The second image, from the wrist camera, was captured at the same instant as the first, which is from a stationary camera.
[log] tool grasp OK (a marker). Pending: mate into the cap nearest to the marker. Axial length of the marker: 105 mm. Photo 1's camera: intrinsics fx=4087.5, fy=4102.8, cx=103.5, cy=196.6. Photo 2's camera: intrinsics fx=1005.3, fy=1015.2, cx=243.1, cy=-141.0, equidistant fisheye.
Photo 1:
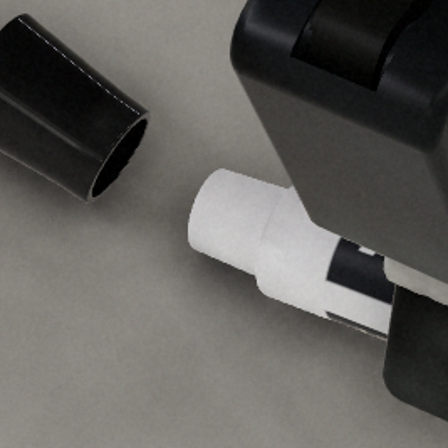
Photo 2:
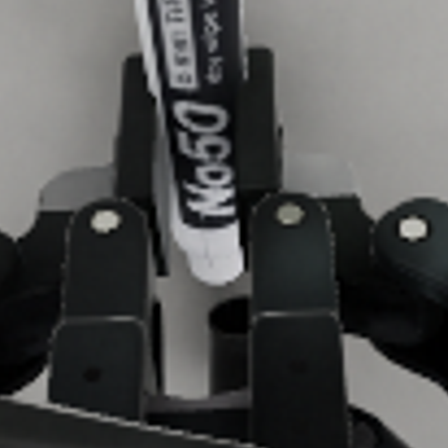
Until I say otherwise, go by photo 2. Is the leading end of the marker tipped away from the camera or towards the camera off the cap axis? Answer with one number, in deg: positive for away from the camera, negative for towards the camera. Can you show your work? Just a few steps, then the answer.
If it were straight, the marker would be seen about 54° from end-on
It's seen about 35° from end-on
Its tail end leans 54 - 35 = 19° towards the camera, so its leading end points away from the camera
Answer: 19
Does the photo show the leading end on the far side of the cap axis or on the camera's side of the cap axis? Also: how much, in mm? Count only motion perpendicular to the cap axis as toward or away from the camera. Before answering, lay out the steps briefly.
Photo 2: leading end at (217, 261), cap at (242, 316)
Photo 1: leading end at (209, 209), cap at (119, 157)
Let g be the gap along the axis, d the offset away from photo 2's camera, and s the offset to the right in photo 2
s ≈ -4.2 mm
In photo 2 it looks 12.5 mm out along the axis: 0.78 g + 0.63 d + 0.01 s = 12.5
In photo 1 it looks -1.3 mm across the axis (down is positive): 0.66 d + 0.75 s = -1.3
Solving: g = 13.8 mm, d = 2.8 mm
Answer: 2.8 mm to the far side
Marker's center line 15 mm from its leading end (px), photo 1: (302, 244)
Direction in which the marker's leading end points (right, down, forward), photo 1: [-0.85, -0.32, 0.42]
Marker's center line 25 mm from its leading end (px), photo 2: (209, 190)
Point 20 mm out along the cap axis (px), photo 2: (235, 244)
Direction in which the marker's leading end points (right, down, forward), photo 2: [0.05, 0.84, 0.54]
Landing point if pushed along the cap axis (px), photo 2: (222, 309)
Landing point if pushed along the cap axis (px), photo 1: (130, 154)
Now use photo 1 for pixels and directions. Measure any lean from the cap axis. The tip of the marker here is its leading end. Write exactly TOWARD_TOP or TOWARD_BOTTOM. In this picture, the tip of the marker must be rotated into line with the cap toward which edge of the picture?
TOWARD_TOP
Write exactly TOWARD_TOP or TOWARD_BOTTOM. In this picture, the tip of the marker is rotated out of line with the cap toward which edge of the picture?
TOWARD_BOTTOM
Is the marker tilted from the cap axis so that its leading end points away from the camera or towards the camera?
Away
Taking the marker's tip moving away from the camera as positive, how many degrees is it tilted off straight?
15°
